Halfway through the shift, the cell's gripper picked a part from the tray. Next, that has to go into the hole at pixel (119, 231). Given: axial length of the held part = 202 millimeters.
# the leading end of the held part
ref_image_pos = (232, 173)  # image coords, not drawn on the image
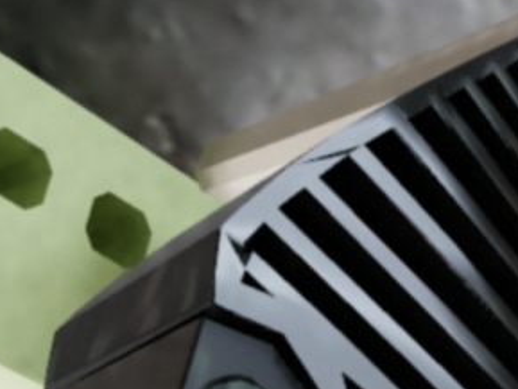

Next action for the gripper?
Swing the part's rear end 25.9° further from the camera, pivoting on its leading end. Move the part 3 mm toward the bottom of the picture and 6 mm nearer to the camera. Then slide it straight in.
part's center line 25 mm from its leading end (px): (302, 148)
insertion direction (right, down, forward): [-0.80, 0.29, 0.53]
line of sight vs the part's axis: 22.0°
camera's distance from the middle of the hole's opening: 22.1 cm
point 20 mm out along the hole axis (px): (217, 198)
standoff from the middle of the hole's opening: 18 mm
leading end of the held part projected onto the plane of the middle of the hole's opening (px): (143, 203)
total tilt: 25.9°
